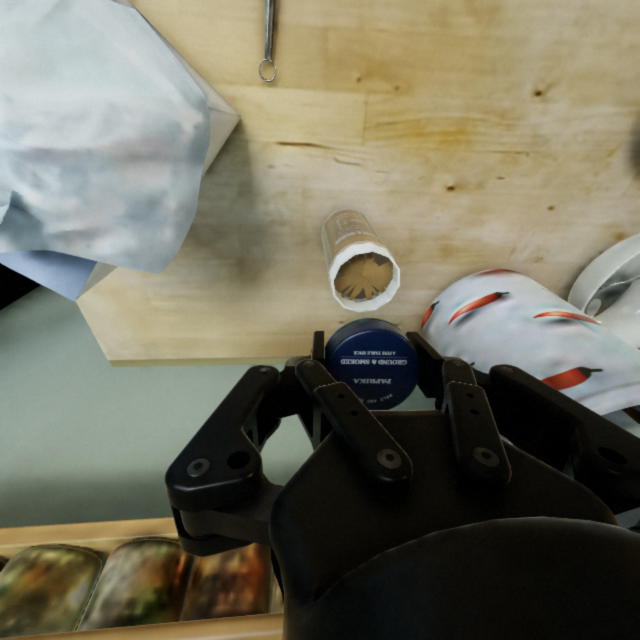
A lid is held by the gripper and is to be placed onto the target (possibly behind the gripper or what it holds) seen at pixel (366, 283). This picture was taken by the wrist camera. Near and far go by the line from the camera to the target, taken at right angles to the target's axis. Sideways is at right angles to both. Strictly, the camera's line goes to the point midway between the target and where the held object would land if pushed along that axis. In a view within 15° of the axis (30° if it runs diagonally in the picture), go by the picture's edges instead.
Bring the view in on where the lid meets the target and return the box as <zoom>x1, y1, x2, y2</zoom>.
<zoom>240, 210, 510, 480</zoom>
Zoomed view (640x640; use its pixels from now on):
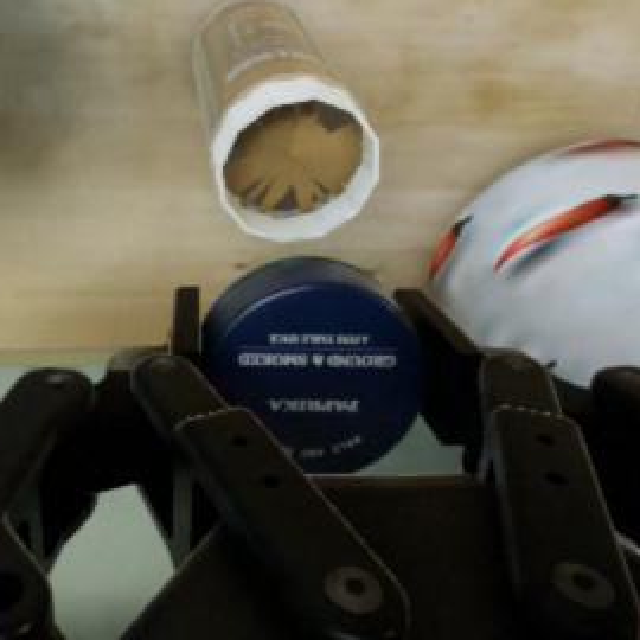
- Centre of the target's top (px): (298, 173)
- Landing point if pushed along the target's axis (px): (271, 254)

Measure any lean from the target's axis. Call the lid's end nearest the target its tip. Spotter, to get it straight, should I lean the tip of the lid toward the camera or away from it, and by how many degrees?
Toward the camera, 16.0°

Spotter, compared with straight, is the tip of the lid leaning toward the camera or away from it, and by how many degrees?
Away from the camera, 16.0°
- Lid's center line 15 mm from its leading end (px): (313, 387)

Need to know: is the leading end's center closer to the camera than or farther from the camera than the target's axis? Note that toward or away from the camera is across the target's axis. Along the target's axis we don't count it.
Farther

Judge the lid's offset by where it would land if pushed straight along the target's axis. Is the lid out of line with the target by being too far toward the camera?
No
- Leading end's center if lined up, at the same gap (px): (339, 265)
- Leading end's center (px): (301, 355)
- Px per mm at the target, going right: 3.7
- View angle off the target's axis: 30.4°

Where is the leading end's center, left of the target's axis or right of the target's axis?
Left

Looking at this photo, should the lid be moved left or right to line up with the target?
It should be moved right.
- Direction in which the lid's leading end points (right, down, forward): [-0.02, -0.33, 0.95]
